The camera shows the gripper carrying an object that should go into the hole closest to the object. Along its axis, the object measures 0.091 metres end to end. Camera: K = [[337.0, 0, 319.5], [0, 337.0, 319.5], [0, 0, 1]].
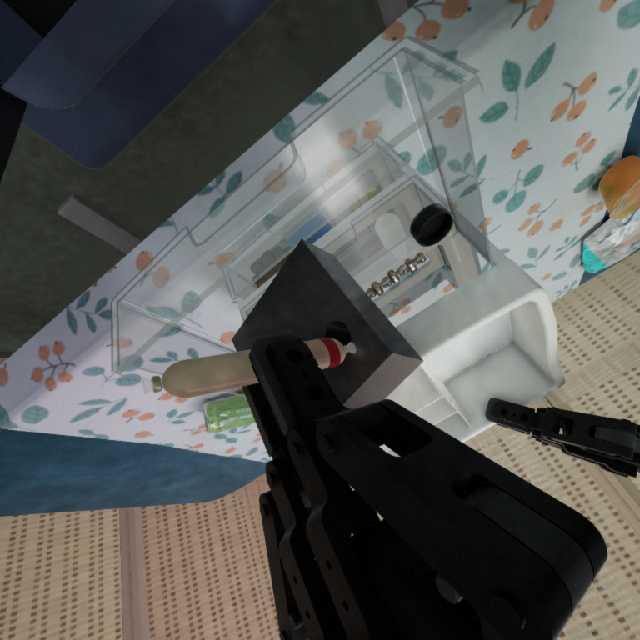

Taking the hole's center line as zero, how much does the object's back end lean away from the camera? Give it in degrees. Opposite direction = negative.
+9
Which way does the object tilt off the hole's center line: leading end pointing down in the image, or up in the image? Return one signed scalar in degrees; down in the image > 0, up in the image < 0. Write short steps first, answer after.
Leading end at (352, 347)
50 mm back along its center line: (257, 365)
If it were straight, that would be at (271, 328)
The difference has a component of 40.1 px down in the image
At about 2.56 px/mm, that's 40.1 / 2.56 = 15.7 mm
Its back end leans asin(15.7 / 50) = 18° that way, so its leading end points up in the image
Answer: -18
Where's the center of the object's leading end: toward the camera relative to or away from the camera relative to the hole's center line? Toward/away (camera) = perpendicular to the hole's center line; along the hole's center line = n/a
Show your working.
Leading end at (352, 347), hole at (337, 337)
Gap along the axis ≈ 1.0 mm
Pushed straight in, it lands at (353, 347)
Its miss has a component of 18.1 px toward the camera
Scale that way ≈ 1.53 px/mm
Offset = 18.1 / 1.53 = 11.8 mm
Answer: Toward
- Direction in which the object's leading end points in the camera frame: [0.82, -0.09, 0.56]
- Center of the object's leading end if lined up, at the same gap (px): (336, 337)
